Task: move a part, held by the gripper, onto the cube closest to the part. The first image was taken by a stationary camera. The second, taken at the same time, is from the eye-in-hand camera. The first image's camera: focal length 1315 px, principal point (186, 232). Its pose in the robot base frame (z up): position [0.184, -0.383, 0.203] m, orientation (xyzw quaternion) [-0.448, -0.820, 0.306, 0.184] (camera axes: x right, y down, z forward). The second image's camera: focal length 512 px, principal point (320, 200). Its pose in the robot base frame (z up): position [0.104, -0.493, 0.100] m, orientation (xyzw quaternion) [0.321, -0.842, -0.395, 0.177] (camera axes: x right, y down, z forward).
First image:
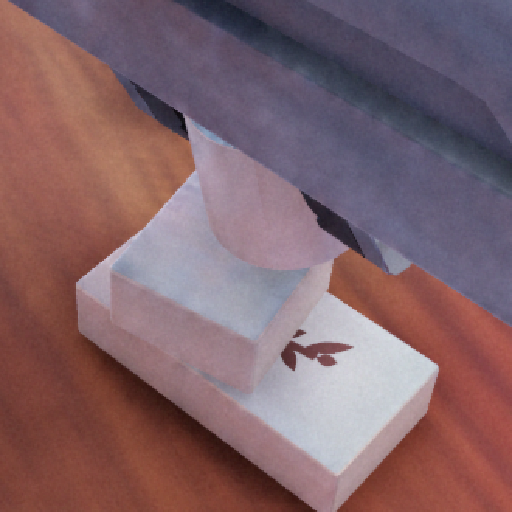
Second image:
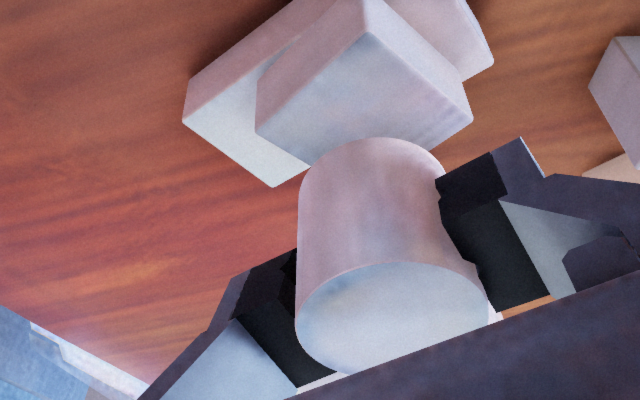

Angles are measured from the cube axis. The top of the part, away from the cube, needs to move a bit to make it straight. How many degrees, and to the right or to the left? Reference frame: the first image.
10° to the right
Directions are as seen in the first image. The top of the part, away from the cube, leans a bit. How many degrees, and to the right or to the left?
10° to the left
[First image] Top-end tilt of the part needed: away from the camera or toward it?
The top end needs tilting 5° away from the camera.
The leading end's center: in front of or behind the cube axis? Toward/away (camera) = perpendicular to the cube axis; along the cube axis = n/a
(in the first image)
behind
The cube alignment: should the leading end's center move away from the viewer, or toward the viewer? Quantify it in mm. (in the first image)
toward, 5.1 mm
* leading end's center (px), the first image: (290, 202)
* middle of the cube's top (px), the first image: (225, 249)
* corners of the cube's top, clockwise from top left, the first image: (197, 164), (341, 231), (256, 345), (105, 268)
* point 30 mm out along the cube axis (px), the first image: (234, 123)
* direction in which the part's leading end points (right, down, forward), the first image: [0.16, 0.61, 0.78]
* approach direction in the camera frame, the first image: [-0.03, 0.67, 0.75]
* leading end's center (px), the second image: (373, 199)
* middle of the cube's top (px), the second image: (364, 127)
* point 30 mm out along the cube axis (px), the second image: (383, 266)
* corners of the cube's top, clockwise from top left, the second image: (250, 133), (368, 26), (477, 121), (361, 198)
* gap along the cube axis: 8.0 mm
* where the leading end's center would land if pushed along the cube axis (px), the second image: (369, 168)
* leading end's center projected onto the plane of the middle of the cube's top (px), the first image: (286, 233)
